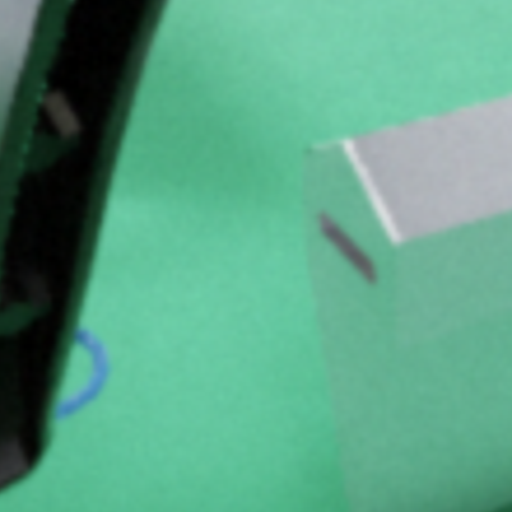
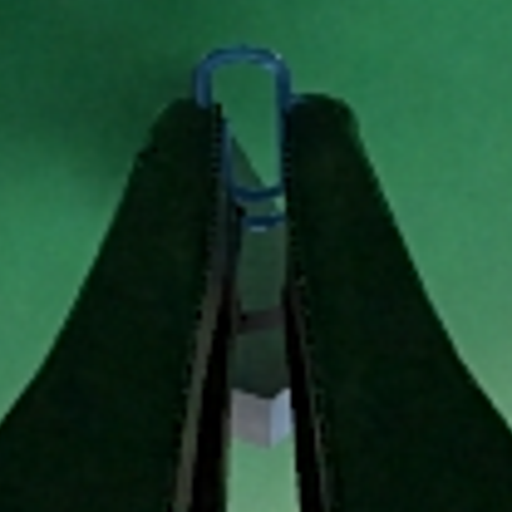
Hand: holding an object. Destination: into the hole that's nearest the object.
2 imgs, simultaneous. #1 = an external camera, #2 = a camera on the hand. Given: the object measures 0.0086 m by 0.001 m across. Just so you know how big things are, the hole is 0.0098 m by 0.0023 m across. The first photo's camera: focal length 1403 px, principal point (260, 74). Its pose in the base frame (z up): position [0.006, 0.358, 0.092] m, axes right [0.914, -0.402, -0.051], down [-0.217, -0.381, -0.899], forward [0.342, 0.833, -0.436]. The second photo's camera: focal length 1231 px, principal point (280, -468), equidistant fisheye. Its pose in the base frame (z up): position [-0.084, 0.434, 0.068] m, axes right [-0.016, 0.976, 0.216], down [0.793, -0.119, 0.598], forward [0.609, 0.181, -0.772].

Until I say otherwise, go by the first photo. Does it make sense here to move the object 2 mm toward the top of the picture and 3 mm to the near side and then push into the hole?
Not yet. Swing the object's back end 6° toward the top of the picture and 5° to the near side, pivoting on its leading end. Roll it 12° counterclockwise, as seen from its back end. Then make that move, and slide it straight in.
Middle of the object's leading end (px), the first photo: (106, 348)
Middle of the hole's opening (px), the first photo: (346, 246)
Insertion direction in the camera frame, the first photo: [0.91, -0.22, 0.34]
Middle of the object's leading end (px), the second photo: (258, 225)
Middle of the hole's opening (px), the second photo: (252, 321)
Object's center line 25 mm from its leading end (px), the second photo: (250, 73)
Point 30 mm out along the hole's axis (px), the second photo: (251, 227)
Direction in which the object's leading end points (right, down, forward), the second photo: [0.01, 0.87, 0.49]
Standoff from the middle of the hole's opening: 19 mm
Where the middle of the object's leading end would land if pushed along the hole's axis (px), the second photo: (257, 286)
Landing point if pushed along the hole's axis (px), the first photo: (339, 278)
